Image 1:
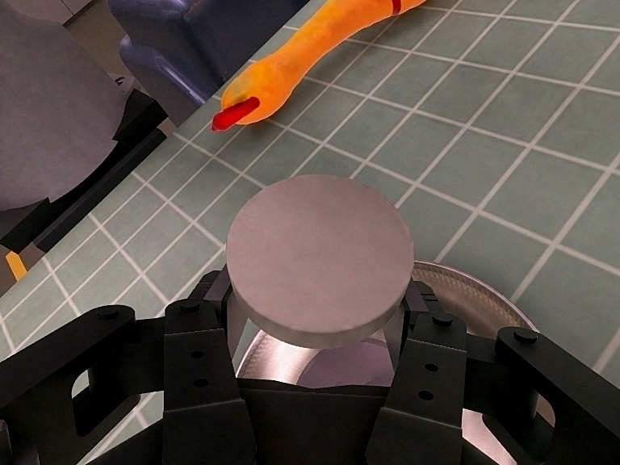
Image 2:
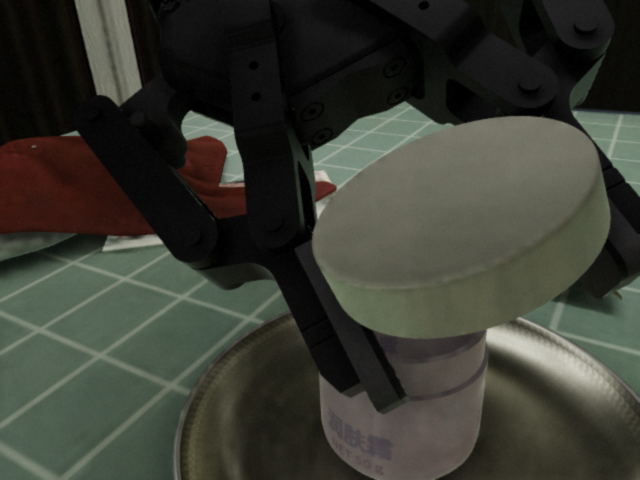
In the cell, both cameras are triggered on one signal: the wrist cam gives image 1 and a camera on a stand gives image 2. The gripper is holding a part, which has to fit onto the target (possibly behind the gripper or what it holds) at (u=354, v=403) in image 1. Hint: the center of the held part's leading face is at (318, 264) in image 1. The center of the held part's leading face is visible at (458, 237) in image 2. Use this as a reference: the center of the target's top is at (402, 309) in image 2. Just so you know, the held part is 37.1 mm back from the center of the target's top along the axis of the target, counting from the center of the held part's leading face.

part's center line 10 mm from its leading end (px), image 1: (319, 246)
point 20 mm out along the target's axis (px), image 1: (333, 385)
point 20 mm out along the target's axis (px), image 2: (404, 245)
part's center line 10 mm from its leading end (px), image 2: (442, 195)
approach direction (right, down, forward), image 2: [0.04, 0.89, 0.45]
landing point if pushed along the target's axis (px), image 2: (446, 385)
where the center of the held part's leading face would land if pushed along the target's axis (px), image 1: (355, 315)
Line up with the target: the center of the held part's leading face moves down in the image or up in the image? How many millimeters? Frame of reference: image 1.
down, 30.8 mm
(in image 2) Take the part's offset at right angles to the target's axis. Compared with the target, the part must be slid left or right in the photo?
Left
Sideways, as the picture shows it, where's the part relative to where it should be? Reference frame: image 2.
Too far right
